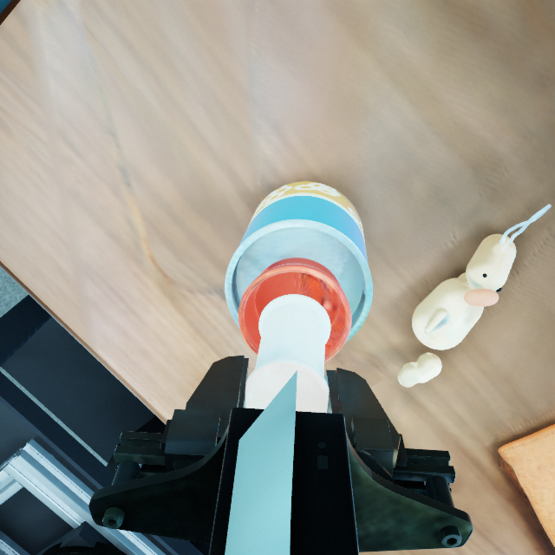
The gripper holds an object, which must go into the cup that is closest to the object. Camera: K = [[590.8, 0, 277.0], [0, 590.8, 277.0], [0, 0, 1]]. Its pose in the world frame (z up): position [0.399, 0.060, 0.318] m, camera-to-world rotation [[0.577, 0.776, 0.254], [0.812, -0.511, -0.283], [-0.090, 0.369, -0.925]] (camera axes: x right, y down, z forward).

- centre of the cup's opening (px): (294, 320)
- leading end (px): (294, 325)
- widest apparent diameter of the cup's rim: 103 px
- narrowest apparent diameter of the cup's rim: 92 px
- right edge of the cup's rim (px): (345, 328)
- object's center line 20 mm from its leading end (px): (291, 352)
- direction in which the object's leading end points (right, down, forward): [0.08, -0.43, 0.90]
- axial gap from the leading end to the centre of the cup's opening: 4.9 mm
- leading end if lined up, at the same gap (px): (293, 325)
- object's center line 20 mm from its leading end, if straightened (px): (291, 348)
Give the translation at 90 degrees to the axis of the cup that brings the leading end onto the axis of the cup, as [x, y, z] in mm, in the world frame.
[-0.1, -0.5, 0.0]
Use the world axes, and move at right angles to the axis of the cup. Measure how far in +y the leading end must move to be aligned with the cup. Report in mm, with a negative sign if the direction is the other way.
-0.5
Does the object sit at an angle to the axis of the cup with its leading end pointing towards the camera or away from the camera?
towards
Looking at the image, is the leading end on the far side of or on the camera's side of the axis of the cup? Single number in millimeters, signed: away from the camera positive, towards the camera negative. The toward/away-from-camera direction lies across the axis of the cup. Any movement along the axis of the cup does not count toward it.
-0.2
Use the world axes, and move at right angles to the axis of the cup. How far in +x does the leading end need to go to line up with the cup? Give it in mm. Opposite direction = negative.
-0.1
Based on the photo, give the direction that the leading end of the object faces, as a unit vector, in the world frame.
[-0.06, 0.03, -1.00]
